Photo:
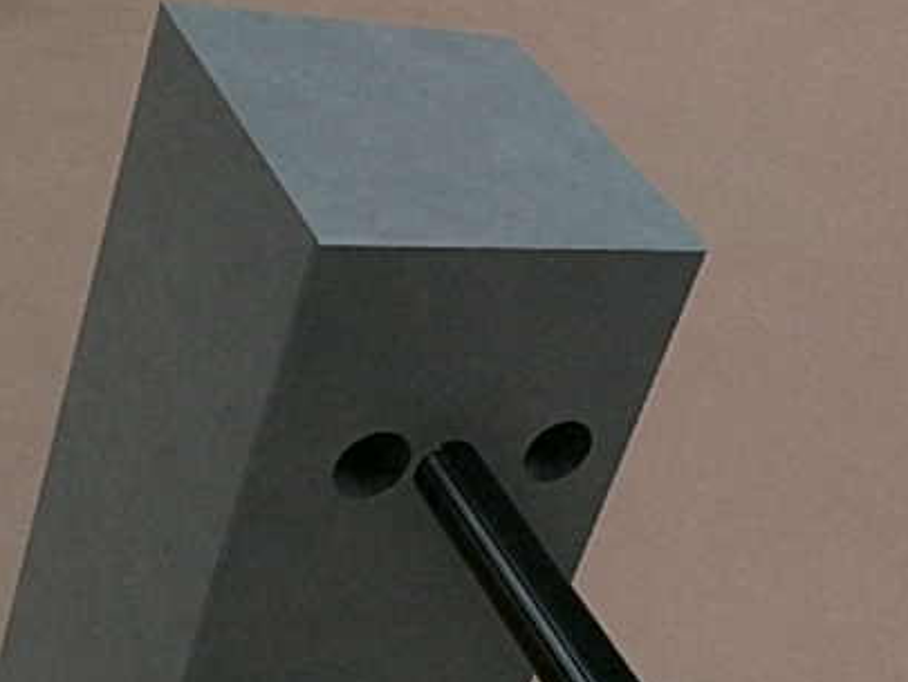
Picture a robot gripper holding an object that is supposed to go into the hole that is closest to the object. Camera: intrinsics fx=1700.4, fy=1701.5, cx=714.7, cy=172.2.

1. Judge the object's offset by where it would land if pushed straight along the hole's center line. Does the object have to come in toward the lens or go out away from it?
out
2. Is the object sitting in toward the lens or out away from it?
in
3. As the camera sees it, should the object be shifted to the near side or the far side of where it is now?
the far side
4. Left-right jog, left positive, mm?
5 mm
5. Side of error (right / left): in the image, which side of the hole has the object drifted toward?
Right
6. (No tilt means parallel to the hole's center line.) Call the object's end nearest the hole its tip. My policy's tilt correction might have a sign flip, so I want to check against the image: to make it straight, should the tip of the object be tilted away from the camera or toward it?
The tip should be tilted toward the camera.
